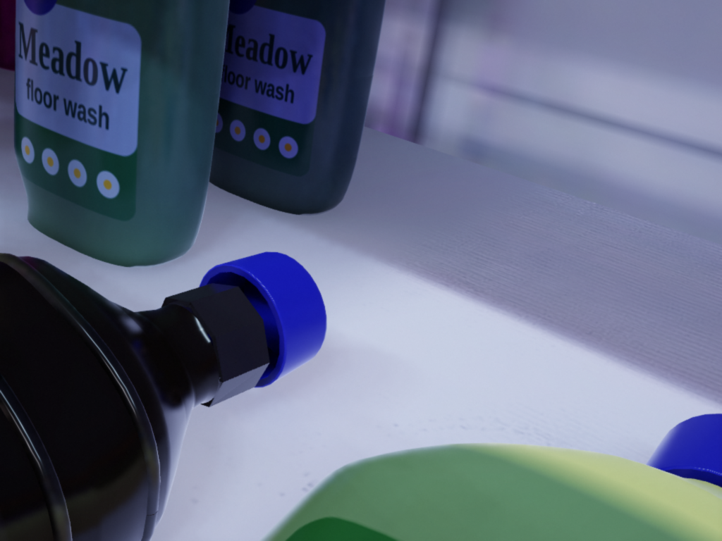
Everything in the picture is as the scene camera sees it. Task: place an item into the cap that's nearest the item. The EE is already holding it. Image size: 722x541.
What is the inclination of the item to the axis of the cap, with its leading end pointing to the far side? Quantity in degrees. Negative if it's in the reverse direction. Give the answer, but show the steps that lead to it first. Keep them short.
If it were straight, the item would be seen about 54° from end-on
It's seen about 57° from end-on
Its tail end leans 57 - 54 = 3° to the far side, so its leading end points to the near side
So: -3
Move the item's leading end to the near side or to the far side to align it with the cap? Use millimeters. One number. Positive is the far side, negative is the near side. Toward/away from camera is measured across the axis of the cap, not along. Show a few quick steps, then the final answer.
Leading end at (233, 334), cap at (238, 327)
Gap along the axis ≈ 3.8 mm
Pushed straight in, it lands at (245, 329)
Its miss has a component of 5.2 px to the near side
Scale that way ≈ 2.46 px/mm
Offset = 5.2 / 2.46 = 2.1 mm
So: 2.1
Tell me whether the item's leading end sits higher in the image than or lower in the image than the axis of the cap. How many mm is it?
Lower, 1.3 mm
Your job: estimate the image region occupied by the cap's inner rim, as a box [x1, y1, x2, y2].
[201, 271, 279, 380]
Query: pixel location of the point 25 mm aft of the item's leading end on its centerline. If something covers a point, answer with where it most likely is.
(143, 368)
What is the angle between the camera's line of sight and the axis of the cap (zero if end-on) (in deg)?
53°
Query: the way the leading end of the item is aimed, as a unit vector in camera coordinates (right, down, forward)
[0.69, -0.24, 0.69]
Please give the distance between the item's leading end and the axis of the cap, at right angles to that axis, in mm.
2.5 mm
